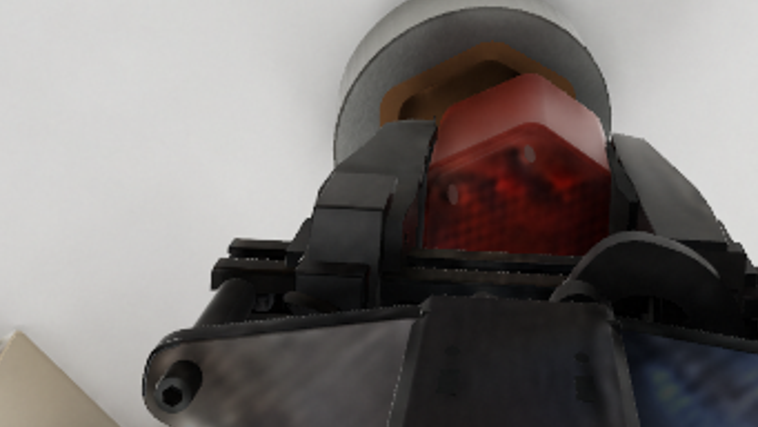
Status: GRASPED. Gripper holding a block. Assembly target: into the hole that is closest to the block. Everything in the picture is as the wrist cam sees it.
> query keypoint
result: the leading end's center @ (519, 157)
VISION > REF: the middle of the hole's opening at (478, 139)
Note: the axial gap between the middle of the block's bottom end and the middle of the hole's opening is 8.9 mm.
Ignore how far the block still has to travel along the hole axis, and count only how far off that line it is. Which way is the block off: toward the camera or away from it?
Away from the camera, 2.8 mm.

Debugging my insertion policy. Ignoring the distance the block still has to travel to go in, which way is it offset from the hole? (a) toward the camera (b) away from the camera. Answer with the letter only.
b

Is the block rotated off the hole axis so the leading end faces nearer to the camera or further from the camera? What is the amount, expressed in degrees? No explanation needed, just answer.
further, 16°

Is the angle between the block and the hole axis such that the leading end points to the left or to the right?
right

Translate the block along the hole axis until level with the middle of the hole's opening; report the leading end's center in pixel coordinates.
(512, 137)

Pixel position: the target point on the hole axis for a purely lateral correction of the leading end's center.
(483, 160)

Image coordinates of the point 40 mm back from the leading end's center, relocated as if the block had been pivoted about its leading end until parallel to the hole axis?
(559, 276)
